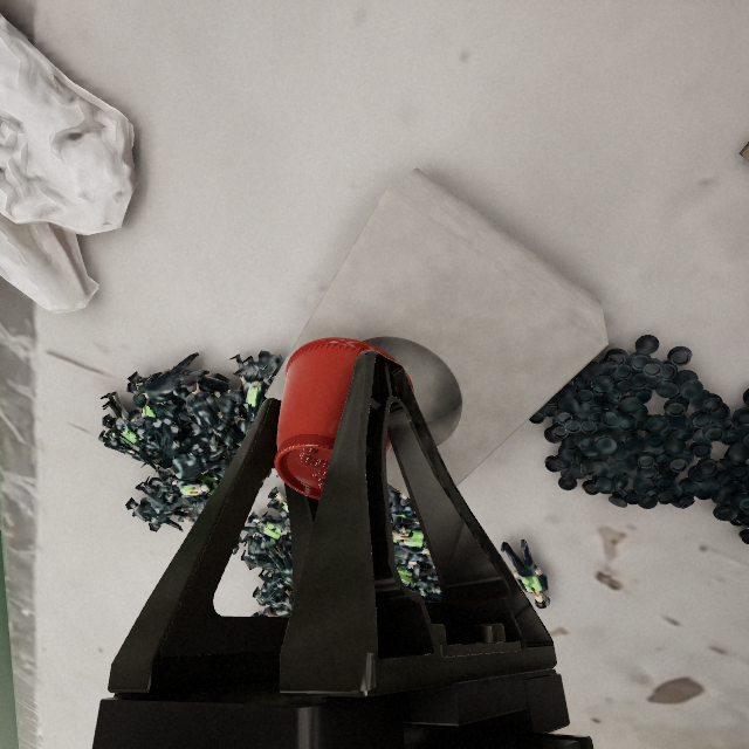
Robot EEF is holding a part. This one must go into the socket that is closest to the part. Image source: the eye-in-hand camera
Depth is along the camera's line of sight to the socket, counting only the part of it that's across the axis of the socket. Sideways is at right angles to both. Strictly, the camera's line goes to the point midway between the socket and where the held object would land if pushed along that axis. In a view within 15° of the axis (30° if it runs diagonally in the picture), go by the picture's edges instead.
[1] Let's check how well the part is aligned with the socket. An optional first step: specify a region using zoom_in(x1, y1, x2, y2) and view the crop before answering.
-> zoom_in(180, 160, 530, 510)
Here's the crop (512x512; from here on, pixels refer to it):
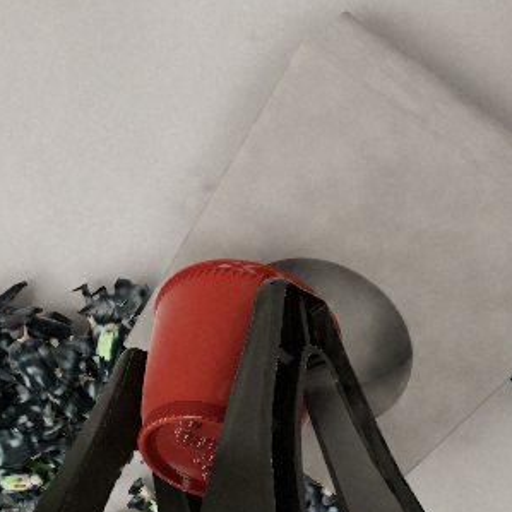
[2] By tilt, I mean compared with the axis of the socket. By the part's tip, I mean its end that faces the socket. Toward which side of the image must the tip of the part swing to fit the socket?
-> Right
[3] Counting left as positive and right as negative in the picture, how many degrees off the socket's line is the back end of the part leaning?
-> -12°
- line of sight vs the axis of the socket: 35 deg
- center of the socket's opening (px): [313, 348]
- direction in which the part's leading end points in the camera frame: [0.20, -0.69, 0.69]
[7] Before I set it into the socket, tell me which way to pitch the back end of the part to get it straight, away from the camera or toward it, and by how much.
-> Toward the camera by 11°
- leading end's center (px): [248, 331]
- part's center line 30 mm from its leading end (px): [208, 453]
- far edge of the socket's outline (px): [272, 411]
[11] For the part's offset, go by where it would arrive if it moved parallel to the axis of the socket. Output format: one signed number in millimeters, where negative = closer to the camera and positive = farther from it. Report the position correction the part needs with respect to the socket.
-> 3
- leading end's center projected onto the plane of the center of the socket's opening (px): [265, 306]
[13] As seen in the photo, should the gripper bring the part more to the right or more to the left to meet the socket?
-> It should bring it more to the right.
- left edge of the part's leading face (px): [158, 293]
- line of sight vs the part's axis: 48 deg
